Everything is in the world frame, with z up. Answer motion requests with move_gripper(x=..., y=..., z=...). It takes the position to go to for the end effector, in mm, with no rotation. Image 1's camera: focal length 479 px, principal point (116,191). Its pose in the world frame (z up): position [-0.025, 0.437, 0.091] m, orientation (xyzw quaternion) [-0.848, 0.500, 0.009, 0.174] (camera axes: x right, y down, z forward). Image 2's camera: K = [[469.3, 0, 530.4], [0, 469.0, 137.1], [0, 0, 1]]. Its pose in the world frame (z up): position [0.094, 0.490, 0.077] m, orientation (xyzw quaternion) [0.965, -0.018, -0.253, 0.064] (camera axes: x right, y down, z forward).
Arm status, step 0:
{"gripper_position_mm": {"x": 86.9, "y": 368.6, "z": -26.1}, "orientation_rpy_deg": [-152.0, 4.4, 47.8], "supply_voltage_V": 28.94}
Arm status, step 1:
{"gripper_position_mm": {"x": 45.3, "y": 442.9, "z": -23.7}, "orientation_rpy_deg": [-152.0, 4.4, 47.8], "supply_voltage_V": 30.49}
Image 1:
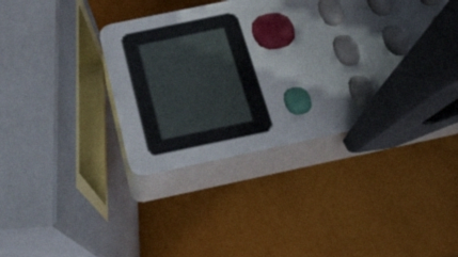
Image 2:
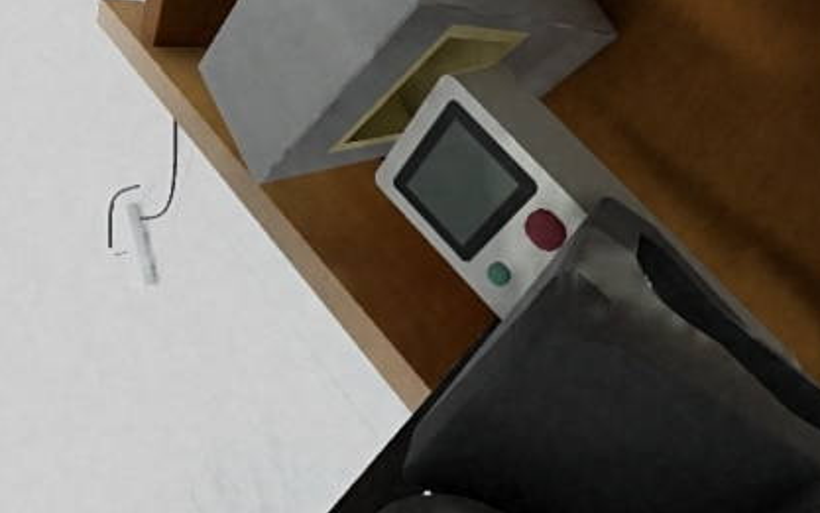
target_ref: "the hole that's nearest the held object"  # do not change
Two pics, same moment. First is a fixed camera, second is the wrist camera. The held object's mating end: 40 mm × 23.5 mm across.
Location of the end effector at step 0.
{"x": 86.9, "y": 368.6, "z": -26.1}
